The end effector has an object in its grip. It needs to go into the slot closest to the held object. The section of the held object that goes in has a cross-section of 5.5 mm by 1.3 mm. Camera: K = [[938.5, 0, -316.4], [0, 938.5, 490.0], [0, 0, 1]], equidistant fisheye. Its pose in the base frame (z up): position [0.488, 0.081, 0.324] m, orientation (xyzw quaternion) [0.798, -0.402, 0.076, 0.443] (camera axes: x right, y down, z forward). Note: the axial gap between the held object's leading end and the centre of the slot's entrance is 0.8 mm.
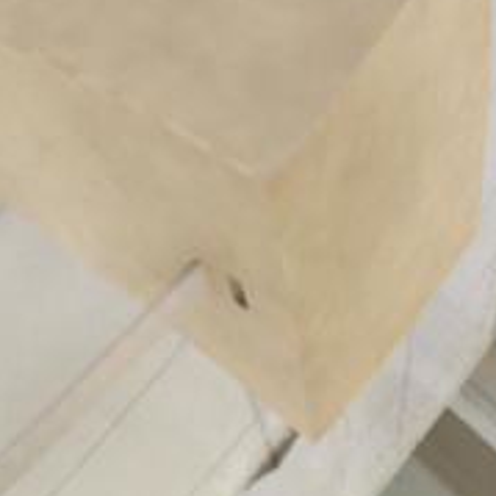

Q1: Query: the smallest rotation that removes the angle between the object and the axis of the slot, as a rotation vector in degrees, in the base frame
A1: [0, 1, 6]

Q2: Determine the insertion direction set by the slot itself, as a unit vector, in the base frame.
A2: [1.00, 0.05, 0.00]

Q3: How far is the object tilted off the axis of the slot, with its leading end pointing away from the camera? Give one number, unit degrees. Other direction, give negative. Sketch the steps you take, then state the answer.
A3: If it were straight, the object would be seen about 75° from end-on
It's seen about 70° from end-on
Its back end leans 75 - 70 = 5° closer to the camera, so its leading end points farther from the camera
Answer: 5

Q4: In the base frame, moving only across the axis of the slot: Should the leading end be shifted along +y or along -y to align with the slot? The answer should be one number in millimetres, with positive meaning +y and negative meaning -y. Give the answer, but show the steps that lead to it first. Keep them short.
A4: Move down in the image ≈ 4.0 mm, along [0.02, -0.38, 0.92]
Move farther from the camera ≈ -1.6 mm, along [0.04, -0.92, -0.38]
y: 4.0 × -0.38 + -1.6 × -0.92 = 0.0 mm
Answer: 0.0

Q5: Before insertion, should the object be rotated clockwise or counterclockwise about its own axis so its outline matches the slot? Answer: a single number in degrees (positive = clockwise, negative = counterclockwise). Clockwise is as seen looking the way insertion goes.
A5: 2

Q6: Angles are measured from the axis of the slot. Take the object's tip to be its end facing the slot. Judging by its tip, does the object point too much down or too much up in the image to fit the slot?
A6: down

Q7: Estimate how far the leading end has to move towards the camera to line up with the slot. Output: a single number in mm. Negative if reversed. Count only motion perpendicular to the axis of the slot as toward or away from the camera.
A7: 1.6

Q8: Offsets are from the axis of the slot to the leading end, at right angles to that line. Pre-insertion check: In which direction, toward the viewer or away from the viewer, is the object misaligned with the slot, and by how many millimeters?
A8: Away from the viewer, 1.6 mm

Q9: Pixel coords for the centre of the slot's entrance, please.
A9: (237, 291)

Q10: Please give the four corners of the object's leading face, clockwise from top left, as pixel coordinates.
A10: (193, 256), (202, 262), (209, 290), (200, 284)

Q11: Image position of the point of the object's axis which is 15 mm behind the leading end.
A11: (106, 370)

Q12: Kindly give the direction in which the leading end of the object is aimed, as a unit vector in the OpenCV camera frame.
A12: [0.70, -0.68, -0.21]

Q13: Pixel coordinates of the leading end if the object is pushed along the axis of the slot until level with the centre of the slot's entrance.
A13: (206, 268)

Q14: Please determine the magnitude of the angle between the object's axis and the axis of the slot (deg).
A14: 6
